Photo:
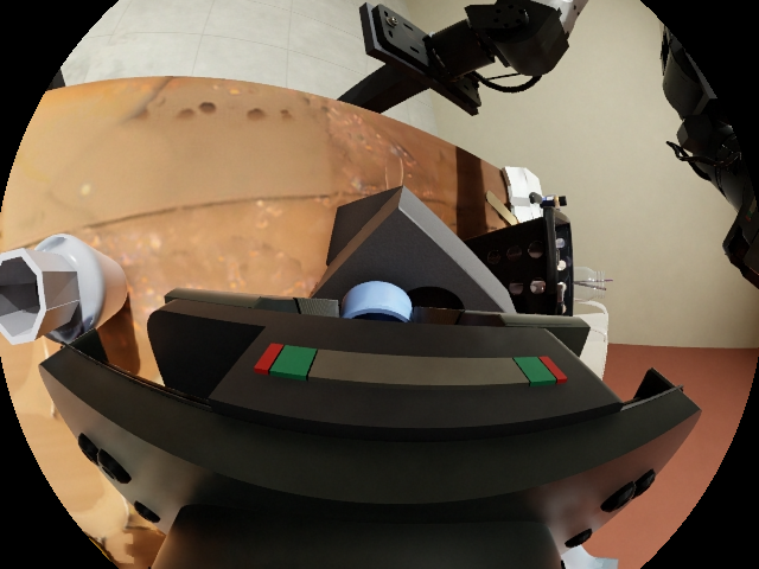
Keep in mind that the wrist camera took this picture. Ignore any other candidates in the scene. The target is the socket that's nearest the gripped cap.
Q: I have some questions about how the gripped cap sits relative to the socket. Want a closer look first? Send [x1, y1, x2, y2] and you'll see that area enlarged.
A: [220, 150, 510, 440]
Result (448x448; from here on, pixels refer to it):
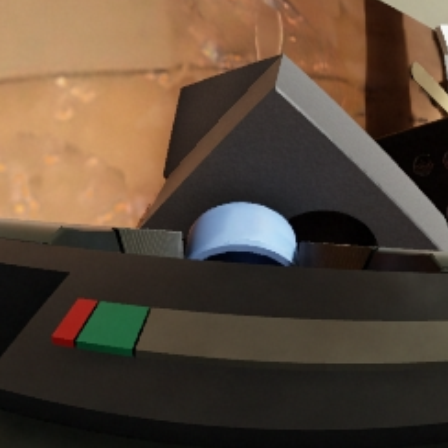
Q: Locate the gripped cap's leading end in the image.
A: (241, 243)
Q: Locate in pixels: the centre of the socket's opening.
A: (322, 257)
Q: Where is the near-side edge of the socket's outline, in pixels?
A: (330, 210)
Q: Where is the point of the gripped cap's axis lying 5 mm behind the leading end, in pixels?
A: (241, 254)
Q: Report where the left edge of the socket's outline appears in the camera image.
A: (264, 252)
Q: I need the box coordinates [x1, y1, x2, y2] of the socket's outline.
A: [265, 210, 378, 297]
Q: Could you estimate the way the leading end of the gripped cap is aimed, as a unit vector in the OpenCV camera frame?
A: [0.02, -0.59, 0.81]
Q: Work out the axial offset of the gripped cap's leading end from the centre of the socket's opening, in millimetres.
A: 2.4 mm
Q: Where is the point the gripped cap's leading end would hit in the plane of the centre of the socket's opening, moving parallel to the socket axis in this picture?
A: (242, 237)
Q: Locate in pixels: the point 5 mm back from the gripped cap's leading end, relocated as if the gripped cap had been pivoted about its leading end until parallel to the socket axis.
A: (239, 254)
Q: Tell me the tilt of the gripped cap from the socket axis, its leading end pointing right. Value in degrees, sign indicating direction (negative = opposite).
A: -6.8
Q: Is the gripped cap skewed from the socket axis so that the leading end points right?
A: No
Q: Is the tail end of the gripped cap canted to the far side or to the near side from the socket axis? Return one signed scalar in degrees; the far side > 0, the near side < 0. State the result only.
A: +1.3
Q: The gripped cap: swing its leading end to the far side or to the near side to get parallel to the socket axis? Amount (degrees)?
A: Far side, 1.3 deg
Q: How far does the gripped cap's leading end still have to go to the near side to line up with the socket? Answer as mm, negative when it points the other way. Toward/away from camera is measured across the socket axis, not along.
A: -4.6
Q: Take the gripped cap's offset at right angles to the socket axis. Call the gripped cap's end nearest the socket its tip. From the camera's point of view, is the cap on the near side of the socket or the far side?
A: The near side.
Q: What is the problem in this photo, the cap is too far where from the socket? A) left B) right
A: A
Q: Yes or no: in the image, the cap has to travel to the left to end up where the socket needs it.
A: No
